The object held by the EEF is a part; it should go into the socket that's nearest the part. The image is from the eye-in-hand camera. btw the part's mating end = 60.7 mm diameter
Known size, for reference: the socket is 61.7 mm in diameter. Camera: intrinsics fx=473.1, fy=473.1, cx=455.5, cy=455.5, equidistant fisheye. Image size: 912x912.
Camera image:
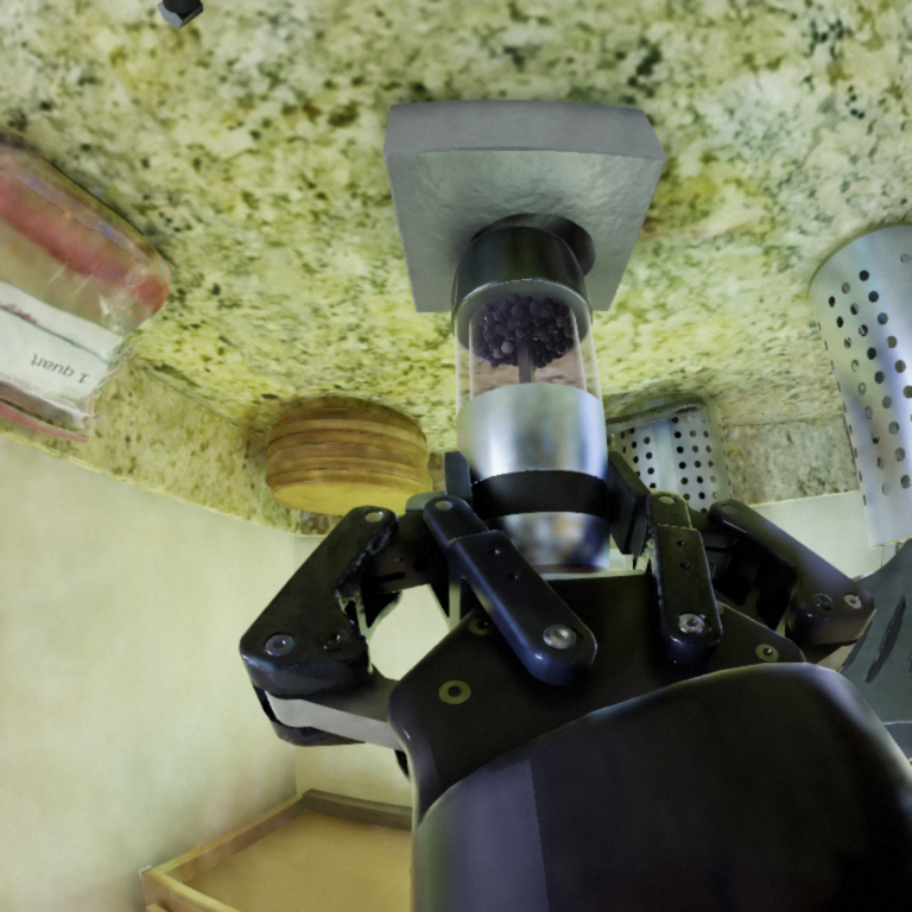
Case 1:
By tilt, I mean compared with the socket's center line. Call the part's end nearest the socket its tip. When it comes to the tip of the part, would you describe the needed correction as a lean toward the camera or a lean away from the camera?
Toward
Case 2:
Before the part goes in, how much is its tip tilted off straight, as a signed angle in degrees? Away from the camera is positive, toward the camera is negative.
+5°
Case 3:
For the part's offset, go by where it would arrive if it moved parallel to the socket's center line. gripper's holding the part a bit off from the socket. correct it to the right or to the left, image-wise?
to the right
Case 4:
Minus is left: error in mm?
-7 mm
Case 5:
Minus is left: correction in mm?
7 mm
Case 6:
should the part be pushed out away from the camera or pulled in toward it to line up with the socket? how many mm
pulled in toward the camera, 1 mm
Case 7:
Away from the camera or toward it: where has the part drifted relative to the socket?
Away from it
